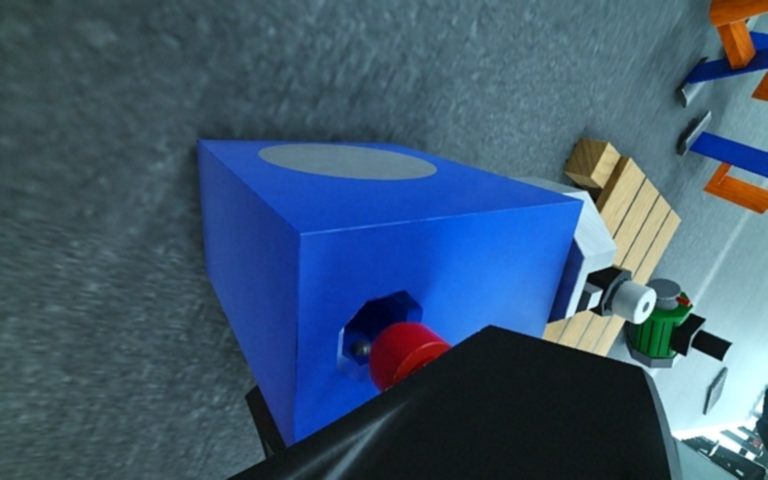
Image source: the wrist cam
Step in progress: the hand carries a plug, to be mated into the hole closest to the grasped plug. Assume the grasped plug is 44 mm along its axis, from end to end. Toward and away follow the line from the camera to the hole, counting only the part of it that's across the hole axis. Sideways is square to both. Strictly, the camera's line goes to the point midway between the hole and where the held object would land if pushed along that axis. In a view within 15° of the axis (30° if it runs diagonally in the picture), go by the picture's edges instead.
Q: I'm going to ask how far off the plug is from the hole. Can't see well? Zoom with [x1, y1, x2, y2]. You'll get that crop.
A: [310, 250, 470, 410]
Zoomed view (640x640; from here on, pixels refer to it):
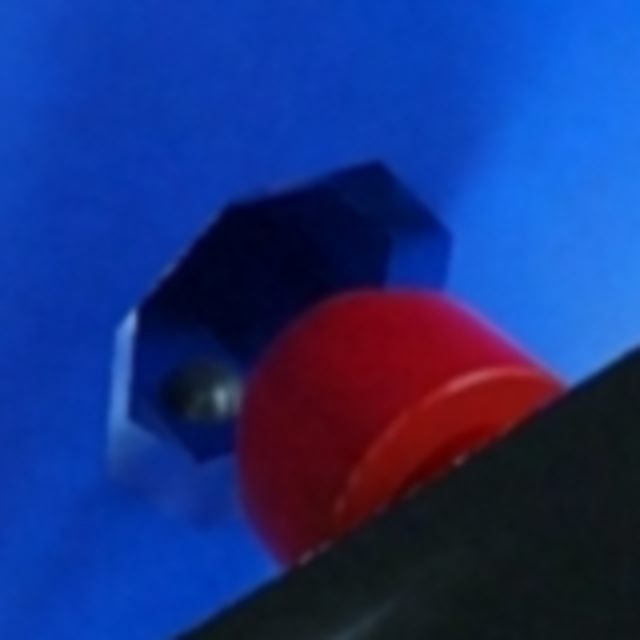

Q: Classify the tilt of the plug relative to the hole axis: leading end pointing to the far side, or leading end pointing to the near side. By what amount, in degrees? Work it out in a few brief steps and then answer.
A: If it were straight, the plug would be seen about 52° from end-on
It's seen about 45° from end-on
Its tail end leans 52 - 45 = 7° to the near side, so its leading end points to the far side
Answer: 7 deg to the far side

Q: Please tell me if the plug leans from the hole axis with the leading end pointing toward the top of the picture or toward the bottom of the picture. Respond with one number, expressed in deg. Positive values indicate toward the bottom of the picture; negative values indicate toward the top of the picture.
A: 0

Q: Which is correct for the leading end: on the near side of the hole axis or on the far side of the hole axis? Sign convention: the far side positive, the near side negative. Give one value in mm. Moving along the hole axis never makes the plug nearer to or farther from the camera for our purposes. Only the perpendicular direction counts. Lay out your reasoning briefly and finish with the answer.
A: Leading end at (335, 392), hole at (287, 348)
Gap along the axis ≈ 4.1 mm
Pushed straight in, it lands at (293, 351)
Its miss has a component of 5.8 px to the far side
Scale that way ≈ 11.89 px/mm
Offset = 5.8 / 11.89 = 0.5 mm
Answer: 0.5

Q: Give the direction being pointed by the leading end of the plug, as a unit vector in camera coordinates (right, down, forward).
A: [-0.49, -0.28, 0.83]

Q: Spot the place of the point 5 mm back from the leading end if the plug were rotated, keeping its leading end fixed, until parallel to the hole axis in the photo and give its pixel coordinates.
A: (391, 447)

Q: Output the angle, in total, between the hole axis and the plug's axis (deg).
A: 6
